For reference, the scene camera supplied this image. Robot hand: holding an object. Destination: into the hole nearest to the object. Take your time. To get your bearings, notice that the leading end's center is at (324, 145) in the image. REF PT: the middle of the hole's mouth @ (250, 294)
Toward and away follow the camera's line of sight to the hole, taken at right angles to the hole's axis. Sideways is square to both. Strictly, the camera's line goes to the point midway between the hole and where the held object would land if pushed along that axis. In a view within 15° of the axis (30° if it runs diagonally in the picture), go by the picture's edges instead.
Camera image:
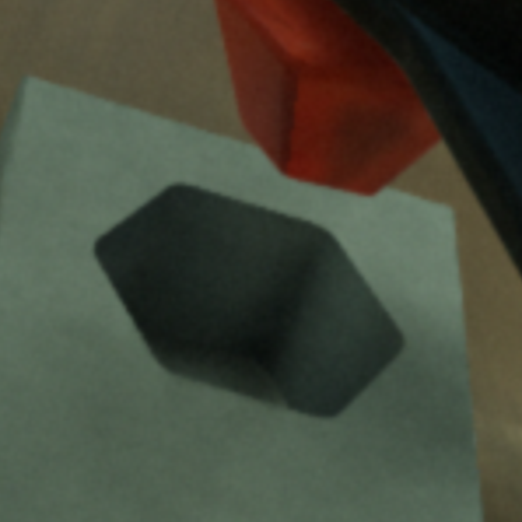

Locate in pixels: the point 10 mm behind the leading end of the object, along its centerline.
(359, 52)
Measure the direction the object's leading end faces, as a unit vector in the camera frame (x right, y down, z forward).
[-0.21, 0.80, 0.56]
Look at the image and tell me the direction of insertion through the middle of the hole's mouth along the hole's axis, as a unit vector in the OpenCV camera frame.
[-0.28, 0.76, 0.58]
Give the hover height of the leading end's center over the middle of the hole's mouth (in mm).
20 mm
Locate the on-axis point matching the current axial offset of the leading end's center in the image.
(330, 131)
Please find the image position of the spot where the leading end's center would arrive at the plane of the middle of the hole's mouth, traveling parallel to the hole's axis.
(243, 309)
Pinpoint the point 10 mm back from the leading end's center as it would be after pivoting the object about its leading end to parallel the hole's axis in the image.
(368, 56)
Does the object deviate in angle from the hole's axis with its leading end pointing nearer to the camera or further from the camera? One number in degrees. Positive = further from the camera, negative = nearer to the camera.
-1
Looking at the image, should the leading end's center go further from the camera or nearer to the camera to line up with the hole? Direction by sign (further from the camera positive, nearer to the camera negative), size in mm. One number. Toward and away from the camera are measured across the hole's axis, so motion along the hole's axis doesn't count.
2
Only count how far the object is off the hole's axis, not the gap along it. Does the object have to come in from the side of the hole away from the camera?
No
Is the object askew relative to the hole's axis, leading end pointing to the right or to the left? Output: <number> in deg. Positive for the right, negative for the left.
5
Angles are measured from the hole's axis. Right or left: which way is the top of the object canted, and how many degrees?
Left, 5 degrees
